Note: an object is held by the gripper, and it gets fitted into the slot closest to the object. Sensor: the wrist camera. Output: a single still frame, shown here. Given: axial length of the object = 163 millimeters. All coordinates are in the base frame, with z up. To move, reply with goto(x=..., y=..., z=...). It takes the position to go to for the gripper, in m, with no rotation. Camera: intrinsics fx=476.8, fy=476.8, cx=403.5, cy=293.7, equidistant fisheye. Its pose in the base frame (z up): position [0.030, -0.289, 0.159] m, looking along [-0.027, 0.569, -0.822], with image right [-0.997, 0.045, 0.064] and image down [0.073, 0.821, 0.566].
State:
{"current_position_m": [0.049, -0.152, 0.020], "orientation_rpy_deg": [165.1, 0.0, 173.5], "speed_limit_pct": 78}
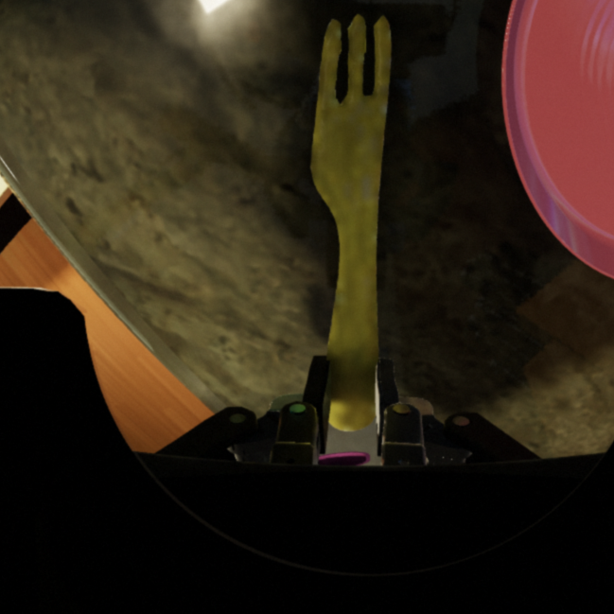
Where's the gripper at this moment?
[0.049, -0.152, 0.020]
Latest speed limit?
78%
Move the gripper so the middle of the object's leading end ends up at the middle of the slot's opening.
goto(x=0.059, y=-0.123, z=0.015)
